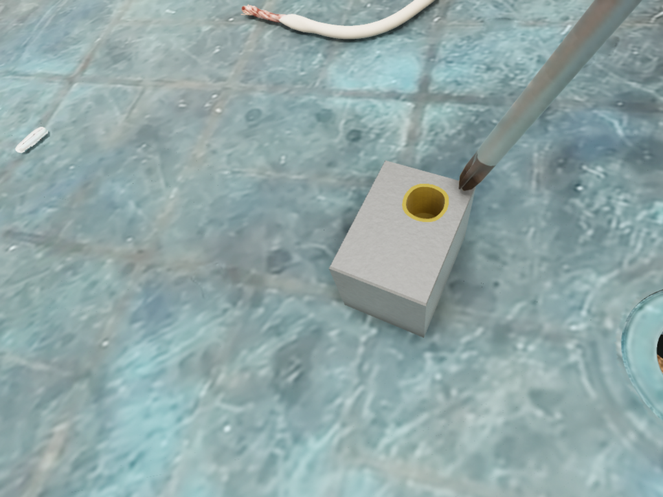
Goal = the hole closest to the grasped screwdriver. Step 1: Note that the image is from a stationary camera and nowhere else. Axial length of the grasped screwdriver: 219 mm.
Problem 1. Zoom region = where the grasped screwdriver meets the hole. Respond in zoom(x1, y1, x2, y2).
zoom(370, 100, 530, 260)
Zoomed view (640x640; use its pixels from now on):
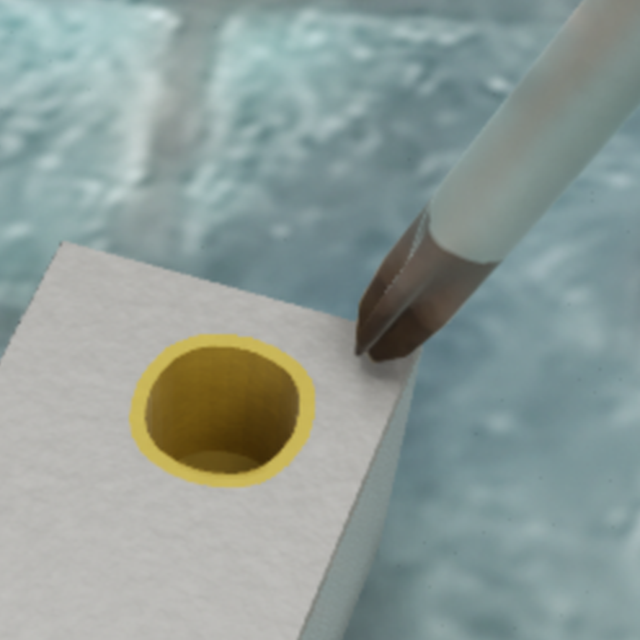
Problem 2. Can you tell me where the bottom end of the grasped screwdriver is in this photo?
(365, 351)
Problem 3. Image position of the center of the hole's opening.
(221, 408)
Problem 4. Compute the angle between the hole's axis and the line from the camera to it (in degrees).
33°
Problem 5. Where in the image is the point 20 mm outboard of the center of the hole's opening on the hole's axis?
(229, 220)
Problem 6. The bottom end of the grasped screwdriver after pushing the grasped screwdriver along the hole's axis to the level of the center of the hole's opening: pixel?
(363, 365)
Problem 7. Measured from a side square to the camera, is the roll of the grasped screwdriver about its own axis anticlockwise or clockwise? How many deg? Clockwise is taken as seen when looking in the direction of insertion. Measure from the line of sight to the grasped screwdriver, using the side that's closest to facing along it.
anticlockwise, 26°
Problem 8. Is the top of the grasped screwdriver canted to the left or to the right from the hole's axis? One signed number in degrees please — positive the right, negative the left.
22
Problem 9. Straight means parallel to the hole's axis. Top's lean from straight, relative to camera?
5° away from the camera.
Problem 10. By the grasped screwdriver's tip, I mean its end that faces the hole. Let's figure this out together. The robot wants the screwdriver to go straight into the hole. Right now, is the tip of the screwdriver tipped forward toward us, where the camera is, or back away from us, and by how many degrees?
Forward toward us, 5 degrees.
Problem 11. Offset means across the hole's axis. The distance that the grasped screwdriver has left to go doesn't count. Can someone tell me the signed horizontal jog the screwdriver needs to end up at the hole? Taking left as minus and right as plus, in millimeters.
-9.0 mm
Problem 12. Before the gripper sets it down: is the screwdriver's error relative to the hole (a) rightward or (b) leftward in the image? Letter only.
a
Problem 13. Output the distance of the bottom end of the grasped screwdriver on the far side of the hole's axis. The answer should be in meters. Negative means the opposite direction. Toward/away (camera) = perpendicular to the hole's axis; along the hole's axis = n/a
0.0043
